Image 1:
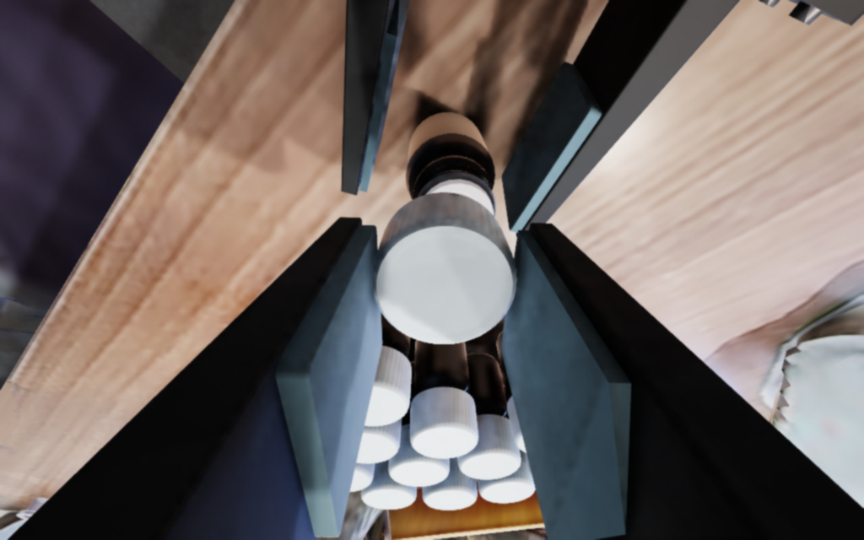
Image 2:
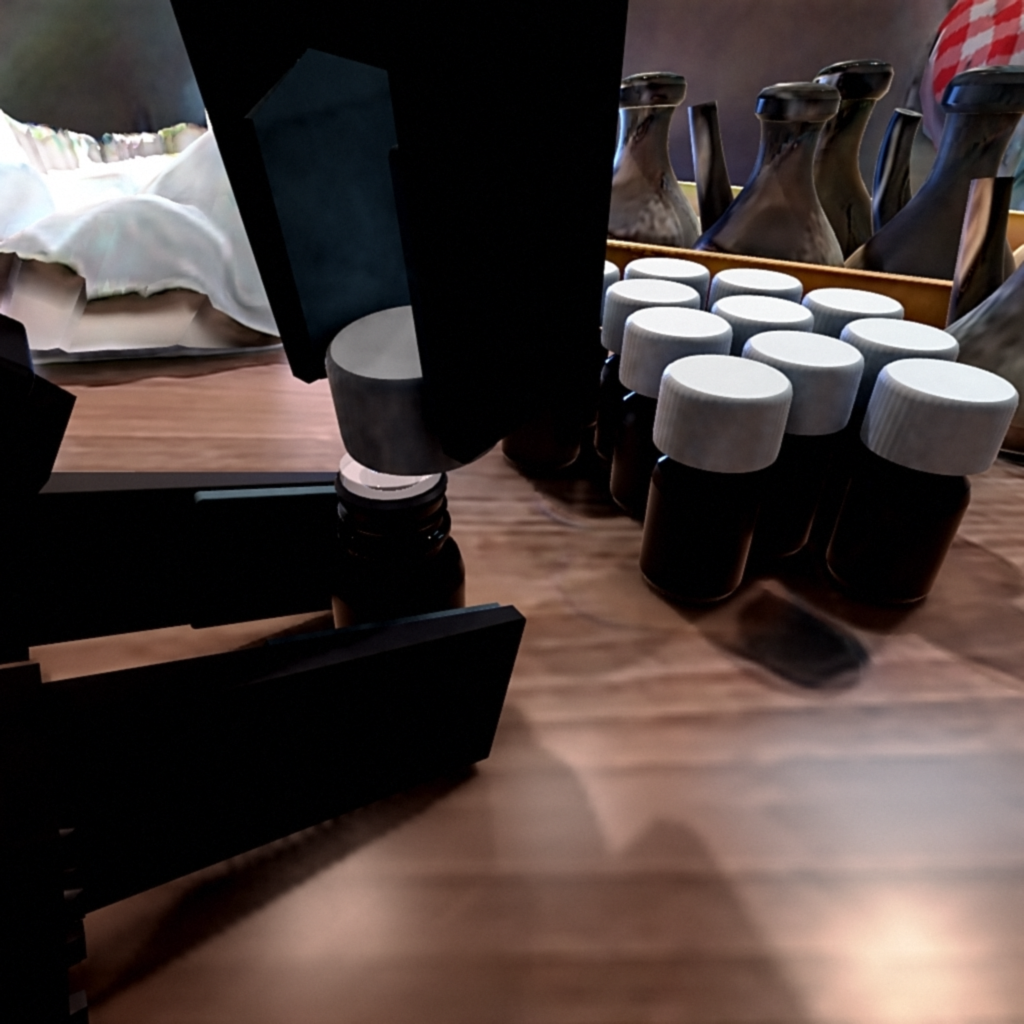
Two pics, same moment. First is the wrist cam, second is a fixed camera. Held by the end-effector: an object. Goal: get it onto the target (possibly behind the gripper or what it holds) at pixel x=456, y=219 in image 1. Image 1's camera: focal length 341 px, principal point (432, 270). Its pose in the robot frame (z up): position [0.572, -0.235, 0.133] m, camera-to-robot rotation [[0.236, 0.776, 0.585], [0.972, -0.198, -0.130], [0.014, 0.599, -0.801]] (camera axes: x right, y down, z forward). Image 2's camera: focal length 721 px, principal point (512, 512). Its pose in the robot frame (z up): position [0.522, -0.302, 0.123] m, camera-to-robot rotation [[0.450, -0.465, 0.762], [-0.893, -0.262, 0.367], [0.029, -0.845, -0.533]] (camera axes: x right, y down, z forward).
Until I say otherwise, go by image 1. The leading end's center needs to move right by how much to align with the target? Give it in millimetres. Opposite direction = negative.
3.8
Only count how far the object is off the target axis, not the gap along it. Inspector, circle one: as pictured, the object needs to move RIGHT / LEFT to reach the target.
Right
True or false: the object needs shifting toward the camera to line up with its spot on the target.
True
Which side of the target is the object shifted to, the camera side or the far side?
The far side, 4.8 mm.
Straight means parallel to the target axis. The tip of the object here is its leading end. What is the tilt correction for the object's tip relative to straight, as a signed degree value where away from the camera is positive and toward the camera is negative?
-9°
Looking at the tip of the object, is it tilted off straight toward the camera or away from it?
Away
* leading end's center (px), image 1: (442, 252)
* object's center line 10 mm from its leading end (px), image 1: (443, 274)
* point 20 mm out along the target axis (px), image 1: (464, 272)
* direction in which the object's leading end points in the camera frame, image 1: [0.01, -0.47, 0.88]
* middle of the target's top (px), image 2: (390, 461)
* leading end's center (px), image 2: (425, 427)
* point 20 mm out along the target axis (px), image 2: (382, 347)
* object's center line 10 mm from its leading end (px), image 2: (416, 373)
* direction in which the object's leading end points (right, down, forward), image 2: [0.05, 0.76, 0.64]
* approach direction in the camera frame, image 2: [-0.03, 0.85, 0.53]
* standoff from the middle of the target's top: 5.7 mm
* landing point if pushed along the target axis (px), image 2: (426, 457)
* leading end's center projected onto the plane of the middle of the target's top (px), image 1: (441, 239)
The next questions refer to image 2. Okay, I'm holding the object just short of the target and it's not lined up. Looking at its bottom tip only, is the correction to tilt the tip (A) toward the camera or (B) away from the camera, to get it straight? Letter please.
A
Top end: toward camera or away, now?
toward
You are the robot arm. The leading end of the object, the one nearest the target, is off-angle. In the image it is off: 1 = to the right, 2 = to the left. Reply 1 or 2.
1
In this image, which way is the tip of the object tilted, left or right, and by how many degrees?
Right, 6 degrees
